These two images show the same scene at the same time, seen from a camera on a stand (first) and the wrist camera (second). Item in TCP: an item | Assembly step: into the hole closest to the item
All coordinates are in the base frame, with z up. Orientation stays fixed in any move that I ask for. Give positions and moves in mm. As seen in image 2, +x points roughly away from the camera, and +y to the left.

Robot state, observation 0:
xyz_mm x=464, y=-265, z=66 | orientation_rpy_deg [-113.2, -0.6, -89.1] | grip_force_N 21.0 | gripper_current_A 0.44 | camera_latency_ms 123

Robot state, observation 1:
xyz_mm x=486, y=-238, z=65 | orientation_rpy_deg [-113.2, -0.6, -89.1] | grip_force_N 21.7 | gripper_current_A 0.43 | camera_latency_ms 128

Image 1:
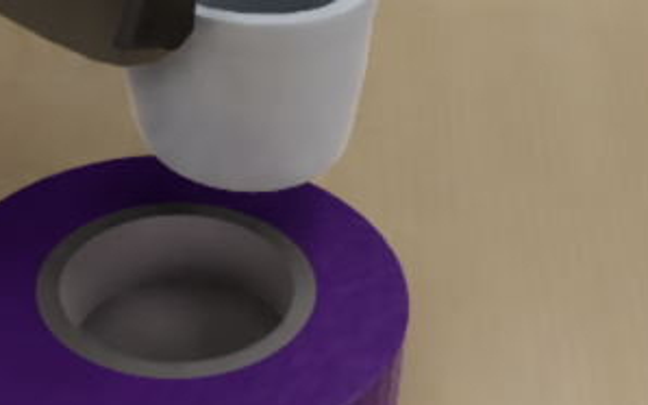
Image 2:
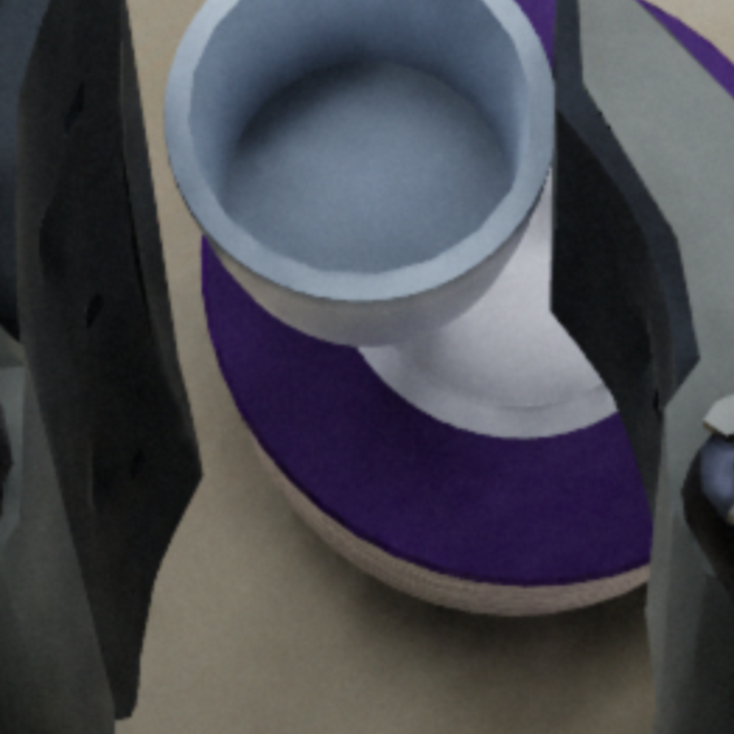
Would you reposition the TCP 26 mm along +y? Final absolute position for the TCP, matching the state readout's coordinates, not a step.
x=486, y=-212, z=65
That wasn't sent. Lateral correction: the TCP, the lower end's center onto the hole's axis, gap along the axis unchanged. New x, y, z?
x=486, y=-251, z=65
